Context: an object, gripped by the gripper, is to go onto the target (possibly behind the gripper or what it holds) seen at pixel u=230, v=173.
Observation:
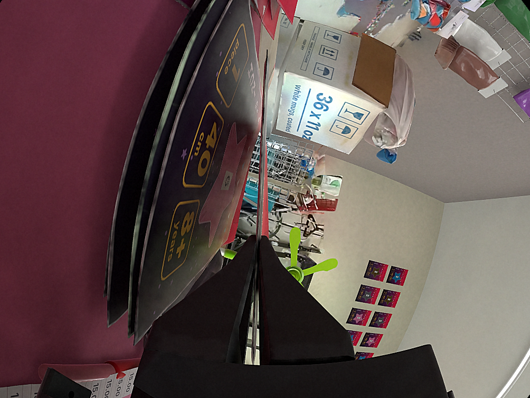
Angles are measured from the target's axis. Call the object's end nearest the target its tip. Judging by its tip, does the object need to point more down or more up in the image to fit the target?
up
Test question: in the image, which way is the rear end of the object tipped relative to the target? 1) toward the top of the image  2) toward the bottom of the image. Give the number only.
1
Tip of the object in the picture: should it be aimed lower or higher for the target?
higher
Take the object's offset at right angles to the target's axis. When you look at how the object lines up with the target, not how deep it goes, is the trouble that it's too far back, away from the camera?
Yes
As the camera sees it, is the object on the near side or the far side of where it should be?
the far side
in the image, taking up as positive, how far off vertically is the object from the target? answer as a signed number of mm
-19.7 mm
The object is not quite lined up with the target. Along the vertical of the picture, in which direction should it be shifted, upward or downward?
Upward
